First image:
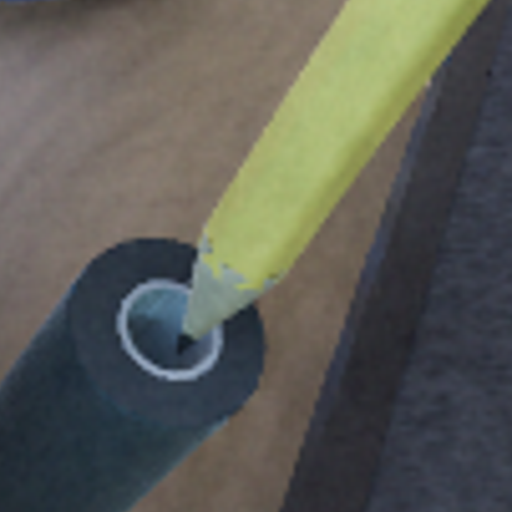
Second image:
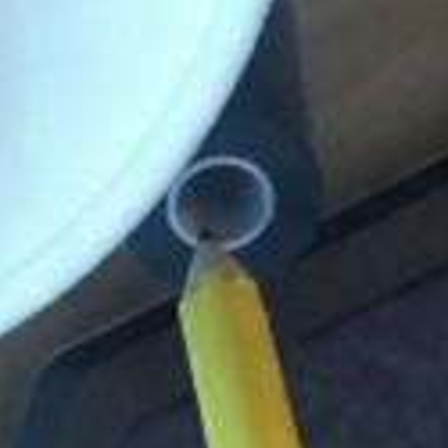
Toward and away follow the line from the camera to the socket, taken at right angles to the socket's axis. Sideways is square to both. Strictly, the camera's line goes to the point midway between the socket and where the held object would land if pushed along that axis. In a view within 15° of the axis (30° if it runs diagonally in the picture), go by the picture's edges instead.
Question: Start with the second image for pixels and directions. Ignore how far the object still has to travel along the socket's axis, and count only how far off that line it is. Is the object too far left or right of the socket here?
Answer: left
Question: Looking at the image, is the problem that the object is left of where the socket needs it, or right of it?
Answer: It's left of it.
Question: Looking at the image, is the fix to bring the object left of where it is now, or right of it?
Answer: The fix is to bring it right.
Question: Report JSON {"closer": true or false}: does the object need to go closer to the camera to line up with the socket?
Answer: {"closer": true}
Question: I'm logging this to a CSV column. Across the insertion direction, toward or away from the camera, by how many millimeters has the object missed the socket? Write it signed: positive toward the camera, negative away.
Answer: -2
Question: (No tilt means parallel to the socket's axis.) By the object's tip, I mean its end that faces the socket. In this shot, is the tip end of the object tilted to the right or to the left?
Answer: It's tilted to the left.
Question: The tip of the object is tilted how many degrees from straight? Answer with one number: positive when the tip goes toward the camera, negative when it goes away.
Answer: -6°
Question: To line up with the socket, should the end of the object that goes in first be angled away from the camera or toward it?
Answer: toward
